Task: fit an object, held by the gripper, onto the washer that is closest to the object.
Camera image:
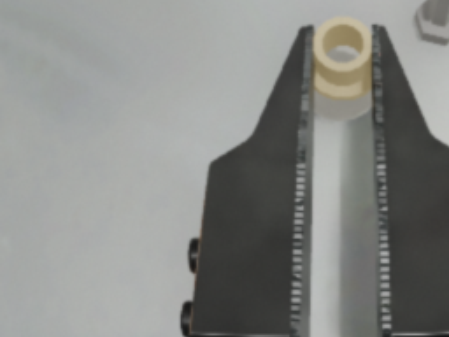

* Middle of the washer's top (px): x=340, y=78
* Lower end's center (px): x=343, y=63
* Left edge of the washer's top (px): x=298, y=78
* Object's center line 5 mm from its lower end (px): x=343, y=52
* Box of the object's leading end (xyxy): [303, 28, 382, 100]
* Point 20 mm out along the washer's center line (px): x=339, y=39
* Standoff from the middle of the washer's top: 14 mm
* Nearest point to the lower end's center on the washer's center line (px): x=339, y=51
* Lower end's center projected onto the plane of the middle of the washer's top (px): x=343, y=89
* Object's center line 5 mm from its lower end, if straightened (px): x=343, y=53
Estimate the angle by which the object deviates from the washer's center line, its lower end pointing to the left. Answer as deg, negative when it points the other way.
-0.3
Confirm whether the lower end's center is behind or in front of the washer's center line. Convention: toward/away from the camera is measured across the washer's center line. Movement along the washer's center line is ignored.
In front
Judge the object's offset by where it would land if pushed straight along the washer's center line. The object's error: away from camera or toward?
Toward the camera.
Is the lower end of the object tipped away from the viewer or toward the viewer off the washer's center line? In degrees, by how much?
Toward, 1.7°
